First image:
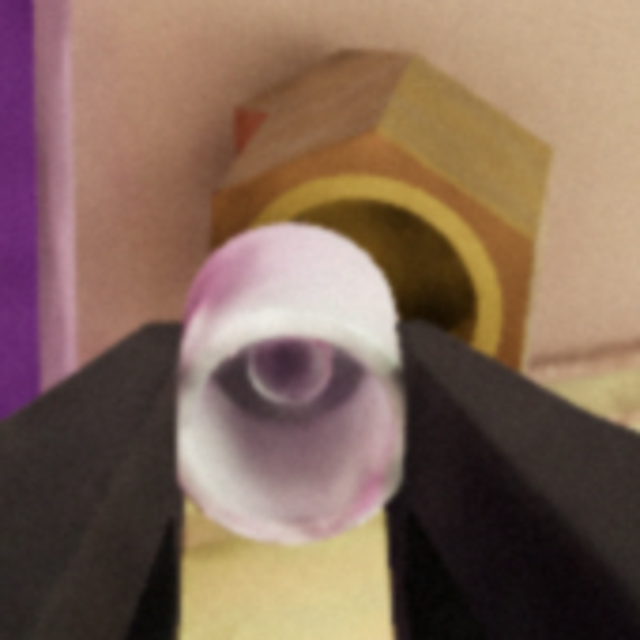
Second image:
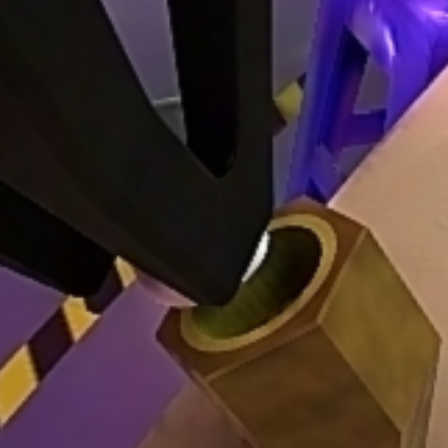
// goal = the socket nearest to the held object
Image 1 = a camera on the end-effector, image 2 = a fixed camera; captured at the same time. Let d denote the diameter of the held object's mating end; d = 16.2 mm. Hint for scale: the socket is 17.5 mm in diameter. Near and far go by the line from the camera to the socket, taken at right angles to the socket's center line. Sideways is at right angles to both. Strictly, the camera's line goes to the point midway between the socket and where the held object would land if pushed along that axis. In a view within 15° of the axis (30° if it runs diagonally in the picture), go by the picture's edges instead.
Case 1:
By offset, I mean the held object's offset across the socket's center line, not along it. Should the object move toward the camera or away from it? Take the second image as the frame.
toward

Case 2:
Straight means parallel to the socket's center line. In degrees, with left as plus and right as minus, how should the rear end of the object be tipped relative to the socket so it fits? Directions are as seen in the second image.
+10°

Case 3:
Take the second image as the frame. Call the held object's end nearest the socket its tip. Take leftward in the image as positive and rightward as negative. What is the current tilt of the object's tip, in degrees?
10°

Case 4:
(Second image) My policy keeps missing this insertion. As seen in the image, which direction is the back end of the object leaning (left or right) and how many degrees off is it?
Right, 10 degrees

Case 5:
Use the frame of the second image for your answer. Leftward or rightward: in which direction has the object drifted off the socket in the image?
Leftward

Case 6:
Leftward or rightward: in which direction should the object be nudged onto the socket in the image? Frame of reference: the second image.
Rightward

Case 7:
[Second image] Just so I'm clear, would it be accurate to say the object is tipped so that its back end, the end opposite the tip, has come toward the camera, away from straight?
Yes

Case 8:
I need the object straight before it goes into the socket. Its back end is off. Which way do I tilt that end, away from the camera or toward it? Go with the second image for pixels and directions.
Away from the camera.

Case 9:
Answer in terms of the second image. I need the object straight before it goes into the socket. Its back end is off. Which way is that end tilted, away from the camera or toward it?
Toward the camera.
